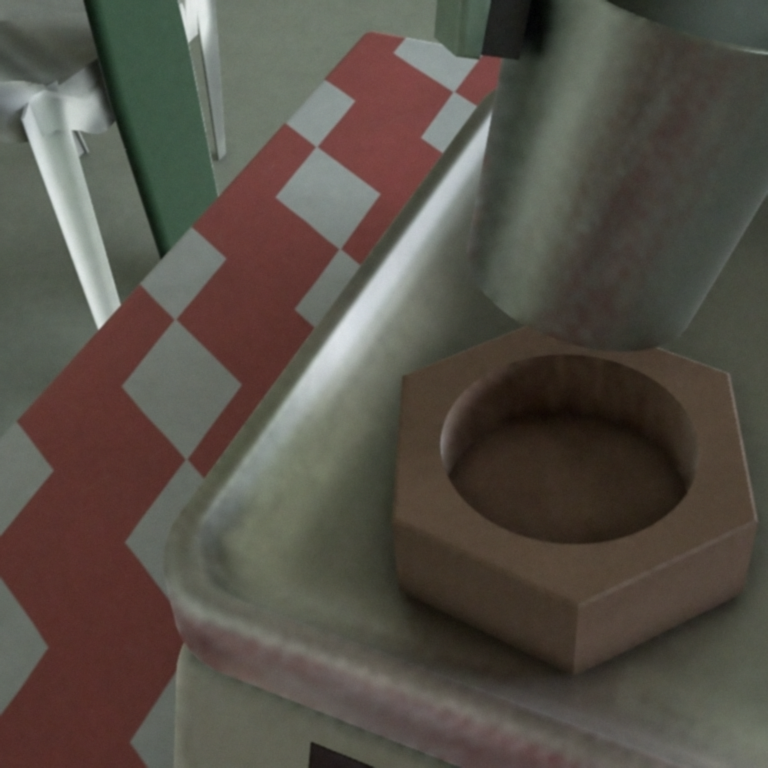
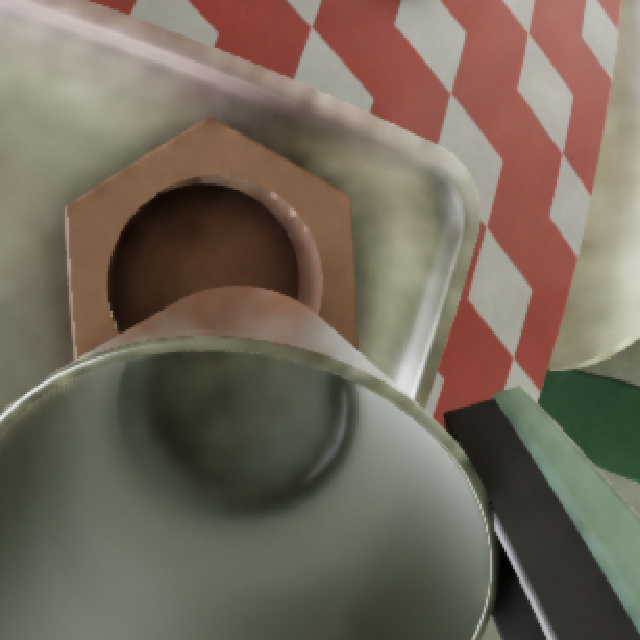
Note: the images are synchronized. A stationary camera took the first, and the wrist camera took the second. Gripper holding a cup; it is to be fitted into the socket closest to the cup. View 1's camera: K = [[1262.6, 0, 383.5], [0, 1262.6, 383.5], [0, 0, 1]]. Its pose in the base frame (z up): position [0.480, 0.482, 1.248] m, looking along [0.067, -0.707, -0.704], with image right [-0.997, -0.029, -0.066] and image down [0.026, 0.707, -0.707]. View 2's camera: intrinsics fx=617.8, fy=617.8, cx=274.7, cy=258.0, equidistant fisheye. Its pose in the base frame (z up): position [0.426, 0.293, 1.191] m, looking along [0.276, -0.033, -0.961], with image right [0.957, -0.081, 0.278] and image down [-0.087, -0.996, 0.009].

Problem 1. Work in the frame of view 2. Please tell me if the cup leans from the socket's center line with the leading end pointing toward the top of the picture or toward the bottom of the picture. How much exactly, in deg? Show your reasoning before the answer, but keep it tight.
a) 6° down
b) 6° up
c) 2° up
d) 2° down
Leading end at (238, 402)
50 mm back along its center line: (227, 511)
If it were straight, that would be at (311, 476)
The difference has a component of 31.5 px toward the bottom of the picture
At about 5.93 px/mm, that's 31.5 / 5.93 = 5.3 mm
Its back end leans asin(5.3 / 50) = 6° that way, so its leading end points toward the top of the picture
So: b

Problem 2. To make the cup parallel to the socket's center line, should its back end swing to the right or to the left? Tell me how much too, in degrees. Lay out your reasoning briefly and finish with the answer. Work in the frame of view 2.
Leading end at (238, 402)
50 mm back along its center line: (227, 511)
If it were straight, that would be at (311, 476)
The difference has a component of 81.0 px to the left
At about 6.36 px/mm, that's 81.0 / 6.36 = 12.7 mm
Its back end leans asin(12.7 / 50) = 15° that way, so its leading end points to the right
So: 15° right

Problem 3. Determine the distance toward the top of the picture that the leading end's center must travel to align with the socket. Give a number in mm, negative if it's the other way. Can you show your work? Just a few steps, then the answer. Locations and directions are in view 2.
Leading end at (238, 402), socket at (218, 285)
Gap along the axis ≈ 29.2 mm
Pushed straight in, it lands at (214, 377)
Its miss has a component of 91.6 px toward the bottom of the picture
Scale that way ≈ 3.65 px/mm
Offset = 91.6 / 3.65 = 25.1 mm
So: 25.1
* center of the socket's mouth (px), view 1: (568, 442)
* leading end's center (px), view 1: (579, 277)
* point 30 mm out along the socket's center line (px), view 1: (573, 349)
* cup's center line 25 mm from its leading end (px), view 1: (613, 186)
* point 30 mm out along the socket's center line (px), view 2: (244, 292)
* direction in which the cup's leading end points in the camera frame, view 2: [-0.02, -0.12, 0.99]
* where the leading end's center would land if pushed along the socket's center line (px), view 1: (574, 367)
